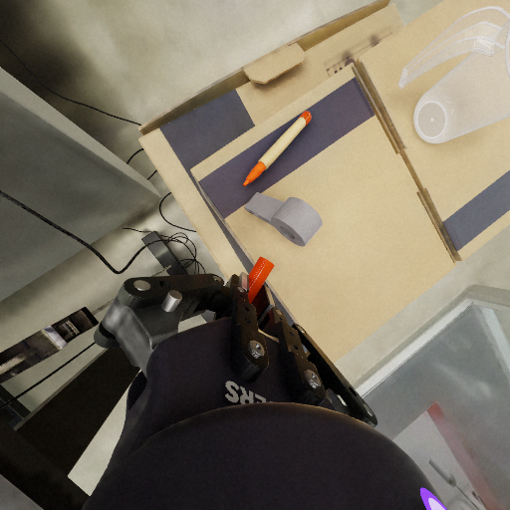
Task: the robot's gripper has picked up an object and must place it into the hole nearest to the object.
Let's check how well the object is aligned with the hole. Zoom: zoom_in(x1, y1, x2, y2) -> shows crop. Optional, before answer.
zoom_in(210, 210, 310, 310)
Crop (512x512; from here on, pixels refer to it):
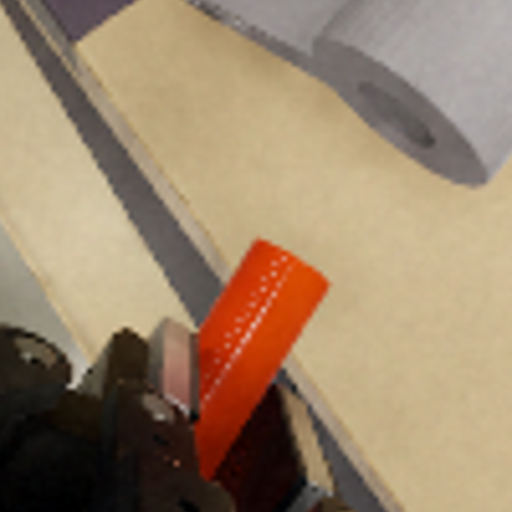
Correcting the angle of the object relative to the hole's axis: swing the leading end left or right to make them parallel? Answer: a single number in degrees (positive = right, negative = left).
8.7
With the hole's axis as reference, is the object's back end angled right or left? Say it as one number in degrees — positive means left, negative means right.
-8.7
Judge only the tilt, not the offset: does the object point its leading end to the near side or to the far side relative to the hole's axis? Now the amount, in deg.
2.4° to the far side
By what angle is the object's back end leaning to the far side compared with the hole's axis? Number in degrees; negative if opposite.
-2.4
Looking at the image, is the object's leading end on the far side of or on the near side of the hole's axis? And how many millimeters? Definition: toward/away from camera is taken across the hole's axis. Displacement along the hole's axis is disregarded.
Unclear from this view: somewhere between 10 mm to the near side and 6 mm to the far side. I'd look again from closer, or from another side.
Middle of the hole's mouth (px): (395, 115)
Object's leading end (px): (293, 260)
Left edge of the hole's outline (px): (358, 83)
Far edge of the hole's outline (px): (388, 124)
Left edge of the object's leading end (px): (255, 236)
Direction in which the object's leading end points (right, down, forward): [0.53, -0.84, 0.09]
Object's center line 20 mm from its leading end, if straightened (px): (223, 342)
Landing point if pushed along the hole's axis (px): (407, 127)
